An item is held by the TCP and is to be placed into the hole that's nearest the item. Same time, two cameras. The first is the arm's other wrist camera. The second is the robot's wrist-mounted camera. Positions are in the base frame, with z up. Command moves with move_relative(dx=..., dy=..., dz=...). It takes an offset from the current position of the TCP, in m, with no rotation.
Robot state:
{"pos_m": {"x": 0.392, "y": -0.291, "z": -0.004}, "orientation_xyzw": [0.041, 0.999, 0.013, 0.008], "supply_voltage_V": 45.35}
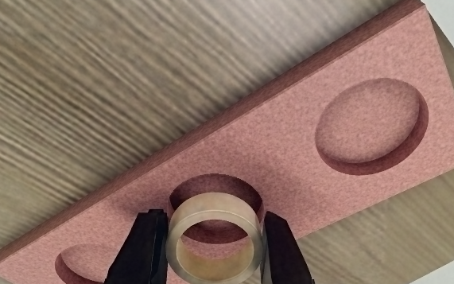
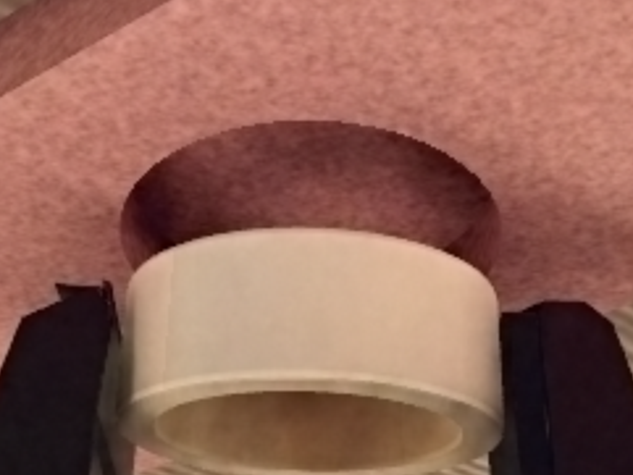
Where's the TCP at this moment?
{"x": 0.392, "y": -0.291, "z": -0.004}
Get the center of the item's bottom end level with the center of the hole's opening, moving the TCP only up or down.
move_relative(dx=0.000, dy=0.000, dz=-0.009)
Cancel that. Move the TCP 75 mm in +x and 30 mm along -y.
move_relative(dx=0.075, dy=-0.030, dz=0.000)
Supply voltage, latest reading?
45.35 V
